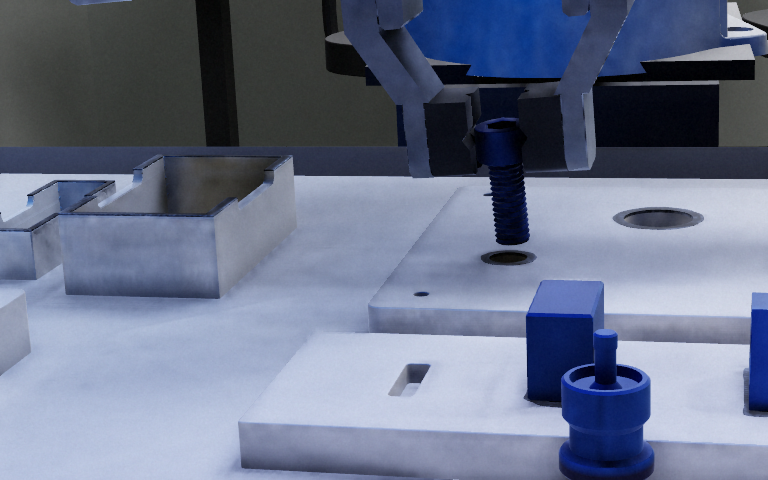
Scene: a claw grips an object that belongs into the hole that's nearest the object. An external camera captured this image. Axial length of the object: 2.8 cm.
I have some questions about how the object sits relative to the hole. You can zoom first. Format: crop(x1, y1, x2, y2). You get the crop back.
crop(410, 80, 600, 270)
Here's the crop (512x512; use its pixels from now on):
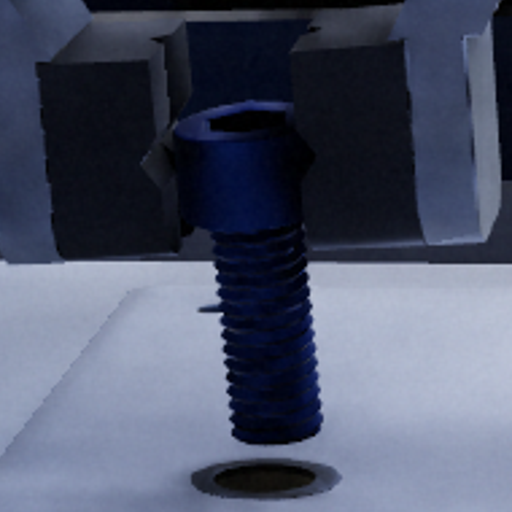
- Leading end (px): (277, 431)
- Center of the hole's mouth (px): (264, 478)
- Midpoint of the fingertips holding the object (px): (255, 252)
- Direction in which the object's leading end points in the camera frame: [0.12, 0.94, 0.33]
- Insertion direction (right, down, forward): [0.05, 0.96, 0.26]
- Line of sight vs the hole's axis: 74.0 degrees
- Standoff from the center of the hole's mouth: 3.0 mm
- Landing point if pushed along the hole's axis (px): (278, 465)
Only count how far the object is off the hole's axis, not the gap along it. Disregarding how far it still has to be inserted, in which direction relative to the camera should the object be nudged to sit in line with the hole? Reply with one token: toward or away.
toward
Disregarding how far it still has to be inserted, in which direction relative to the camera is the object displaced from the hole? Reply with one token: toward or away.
away
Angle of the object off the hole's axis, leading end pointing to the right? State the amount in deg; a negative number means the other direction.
+4.2
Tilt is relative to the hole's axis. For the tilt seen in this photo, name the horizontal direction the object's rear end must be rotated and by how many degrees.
Right, 4.2°
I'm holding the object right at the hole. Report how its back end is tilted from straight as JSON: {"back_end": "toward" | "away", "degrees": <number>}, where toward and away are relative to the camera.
{"back_end": "toward", "degrees": 4.4}
